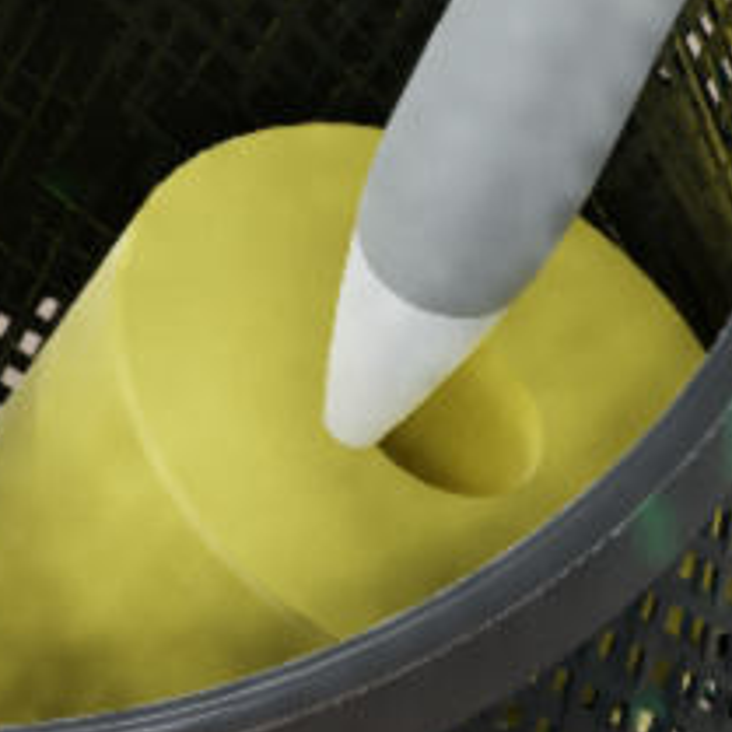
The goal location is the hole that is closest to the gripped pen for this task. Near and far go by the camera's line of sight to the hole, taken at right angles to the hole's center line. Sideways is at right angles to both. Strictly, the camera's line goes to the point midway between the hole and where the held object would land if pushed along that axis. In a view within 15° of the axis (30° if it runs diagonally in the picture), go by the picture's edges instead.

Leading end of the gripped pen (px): (352, 424)
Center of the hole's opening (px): (445, 406)
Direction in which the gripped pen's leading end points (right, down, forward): [-0.32, 0.64, 0.70]
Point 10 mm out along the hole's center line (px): (528, 299)
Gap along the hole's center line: 3 mm
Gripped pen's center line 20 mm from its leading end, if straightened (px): (521, 202)
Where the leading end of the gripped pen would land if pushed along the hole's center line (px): (329, 454)
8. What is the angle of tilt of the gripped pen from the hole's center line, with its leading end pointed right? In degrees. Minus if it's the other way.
+7
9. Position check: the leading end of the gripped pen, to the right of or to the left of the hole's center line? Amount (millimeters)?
3 mm left
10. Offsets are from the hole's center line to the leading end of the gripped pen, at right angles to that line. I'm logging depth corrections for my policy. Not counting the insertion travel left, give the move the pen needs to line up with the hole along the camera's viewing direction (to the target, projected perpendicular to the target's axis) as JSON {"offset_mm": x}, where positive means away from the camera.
{"offset_mm": 9}
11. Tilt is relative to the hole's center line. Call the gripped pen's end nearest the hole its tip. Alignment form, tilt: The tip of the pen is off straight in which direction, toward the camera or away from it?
The tip is off straight by 6° away from the camera.
